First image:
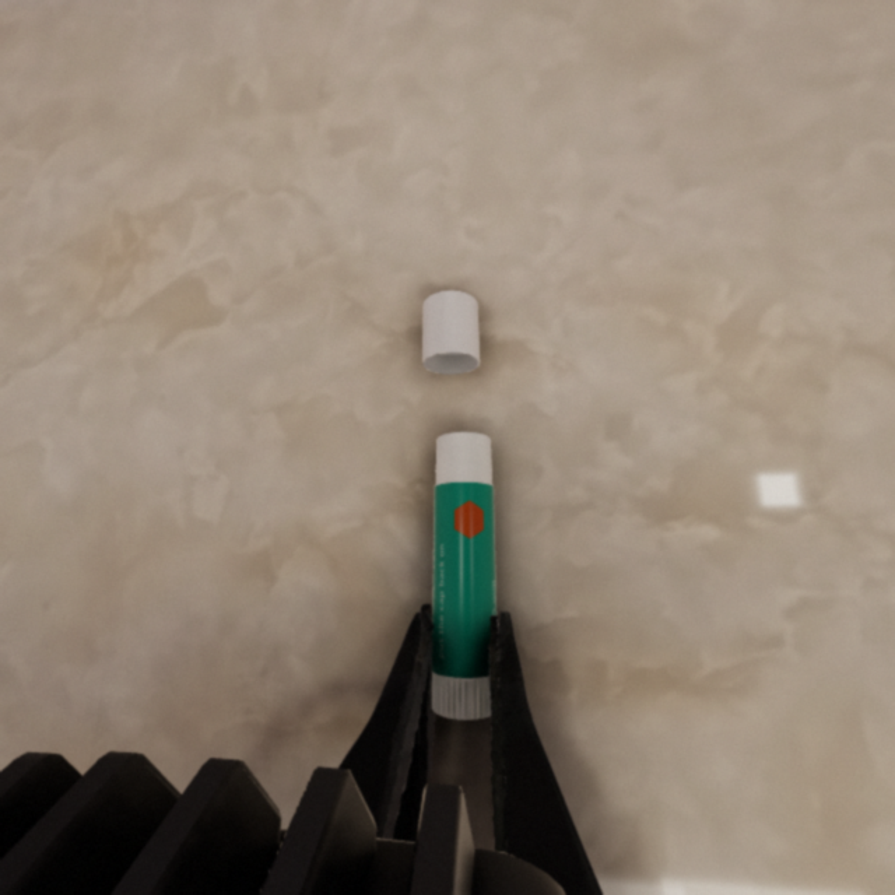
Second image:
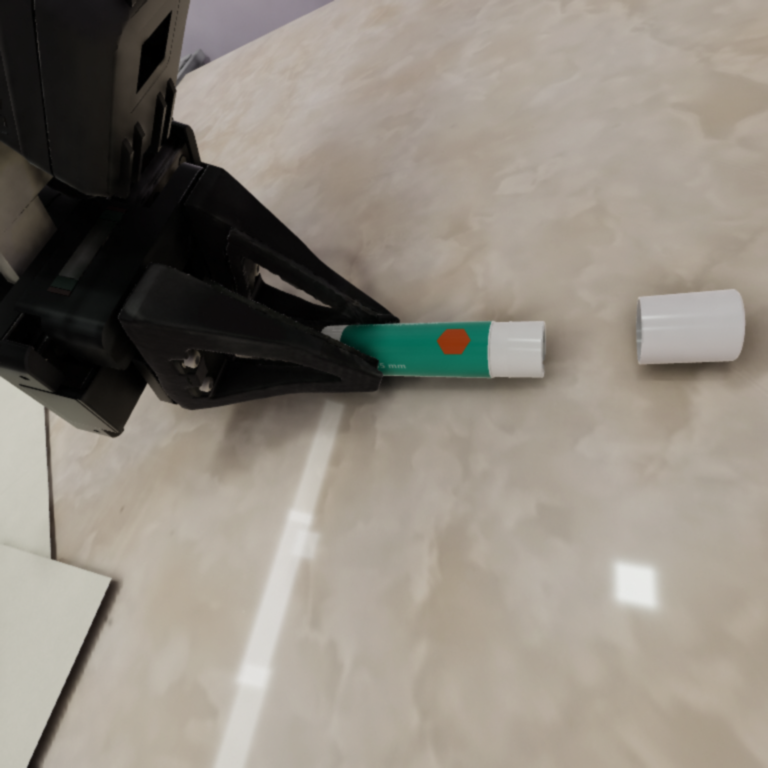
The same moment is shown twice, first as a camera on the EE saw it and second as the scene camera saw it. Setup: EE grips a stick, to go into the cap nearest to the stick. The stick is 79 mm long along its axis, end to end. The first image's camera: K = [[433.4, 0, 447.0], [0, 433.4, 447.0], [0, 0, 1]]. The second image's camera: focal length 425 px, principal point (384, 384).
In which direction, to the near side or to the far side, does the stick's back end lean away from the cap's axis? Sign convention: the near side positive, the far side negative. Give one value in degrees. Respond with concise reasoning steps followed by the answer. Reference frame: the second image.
If it were straight, the stick would be seen about 96° from end-on
It's seen about 93° from end-on
Its back end leans 96 - 93 = 3° to the near side, so its leading end points to the far side
Final answer: 3

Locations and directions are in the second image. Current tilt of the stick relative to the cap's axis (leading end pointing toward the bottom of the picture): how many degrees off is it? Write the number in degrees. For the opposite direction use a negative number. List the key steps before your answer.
Leading end at (544, 349)
50 mm back along its center line: (397, 349)
If it were straight, that would be at (400, 356)
The difference has a component of 6.4 px toward the top of the picture
At about 2.73 px/mm, that's 6.4 / 2.73 = 2.3 mm
Its back end leans asin(2.3 / 50) = 3° that way, so its leading end points toward the bottom of the picture
Final answer: 3
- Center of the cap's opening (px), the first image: (451, 364)
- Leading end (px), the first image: (463, 439)
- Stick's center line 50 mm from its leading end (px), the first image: (464, 600)
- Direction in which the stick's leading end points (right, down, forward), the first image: [0.01, -0.96, 0.27]
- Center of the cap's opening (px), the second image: (638, 330)
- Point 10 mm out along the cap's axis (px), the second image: (600, 333)
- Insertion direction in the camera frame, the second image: [0.89, -0.01, -0.45]
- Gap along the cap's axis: 25.8 mm
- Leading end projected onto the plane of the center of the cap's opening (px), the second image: (639, 345)
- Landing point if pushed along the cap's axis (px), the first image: (462, 365)

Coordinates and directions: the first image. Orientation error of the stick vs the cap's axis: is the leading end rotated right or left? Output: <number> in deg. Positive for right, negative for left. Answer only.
1

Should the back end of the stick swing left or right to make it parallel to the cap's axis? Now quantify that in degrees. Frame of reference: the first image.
Right, 1°
